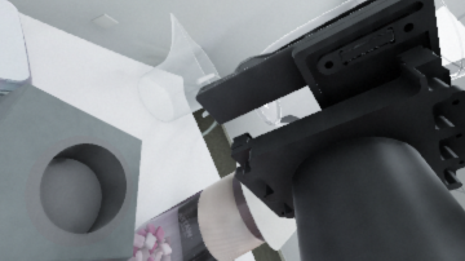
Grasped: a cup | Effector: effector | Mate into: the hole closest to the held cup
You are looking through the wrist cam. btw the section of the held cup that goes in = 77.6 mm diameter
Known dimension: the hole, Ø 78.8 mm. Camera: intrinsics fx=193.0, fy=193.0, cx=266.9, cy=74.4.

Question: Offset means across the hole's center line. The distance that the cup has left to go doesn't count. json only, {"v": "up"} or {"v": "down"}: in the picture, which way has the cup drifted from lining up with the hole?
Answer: {"v": "down"}
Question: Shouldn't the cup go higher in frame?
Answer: Yes
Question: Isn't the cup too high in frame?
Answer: No
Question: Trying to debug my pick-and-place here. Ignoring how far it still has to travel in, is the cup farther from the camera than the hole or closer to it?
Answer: Closer
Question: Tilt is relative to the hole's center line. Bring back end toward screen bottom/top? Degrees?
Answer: Toward screen top, 5°
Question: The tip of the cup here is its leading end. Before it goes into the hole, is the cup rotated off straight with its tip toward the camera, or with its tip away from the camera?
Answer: It's rotated with its tip away from the camera.
